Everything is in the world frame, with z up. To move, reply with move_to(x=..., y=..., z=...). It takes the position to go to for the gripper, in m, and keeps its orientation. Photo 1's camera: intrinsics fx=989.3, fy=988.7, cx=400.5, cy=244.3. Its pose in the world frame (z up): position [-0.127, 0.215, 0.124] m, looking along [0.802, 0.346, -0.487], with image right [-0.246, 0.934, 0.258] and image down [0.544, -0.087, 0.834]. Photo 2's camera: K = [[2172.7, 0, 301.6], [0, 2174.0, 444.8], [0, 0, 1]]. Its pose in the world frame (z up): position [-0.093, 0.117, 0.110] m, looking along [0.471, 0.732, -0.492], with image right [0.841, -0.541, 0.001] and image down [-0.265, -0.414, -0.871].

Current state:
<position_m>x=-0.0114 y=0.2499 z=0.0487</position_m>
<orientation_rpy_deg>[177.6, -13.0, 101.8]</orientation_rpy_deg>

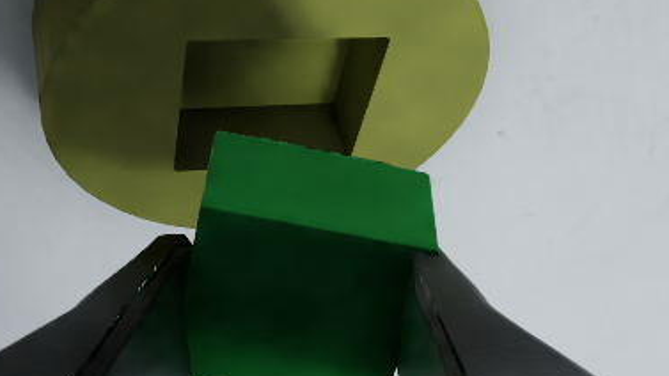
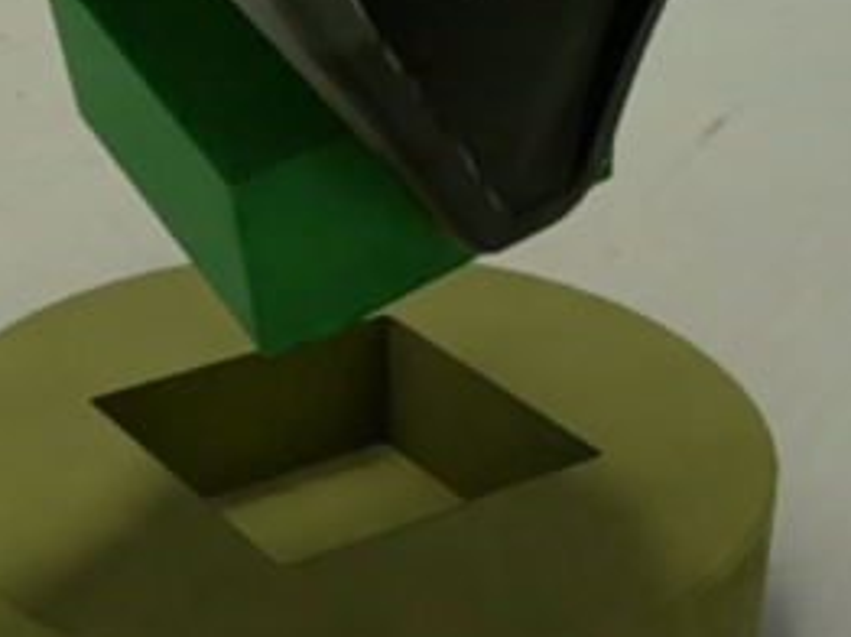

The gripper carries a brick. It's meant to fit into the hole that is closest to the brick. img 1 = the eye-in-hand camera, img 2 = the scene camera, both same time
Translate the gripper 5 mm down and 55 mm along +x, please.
move_to(x=0.0436, y=0.2499, z=0.0437)
